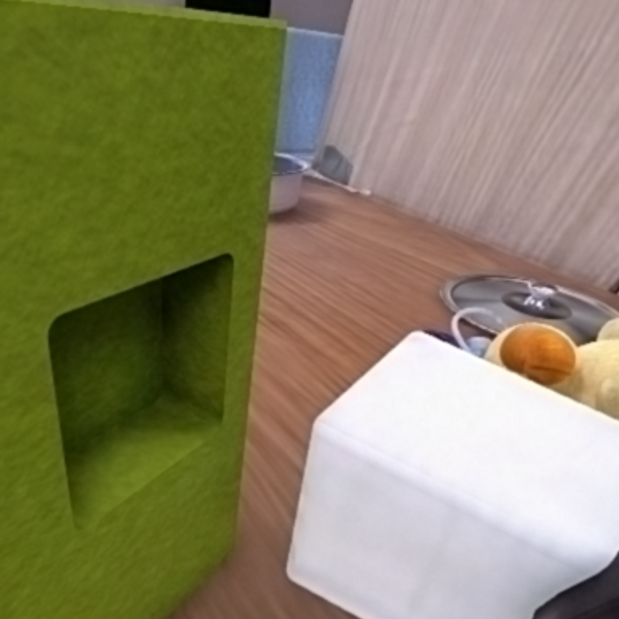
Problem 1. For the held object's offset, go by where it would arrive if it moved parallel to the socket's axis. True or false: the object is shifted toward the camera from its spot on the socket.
False
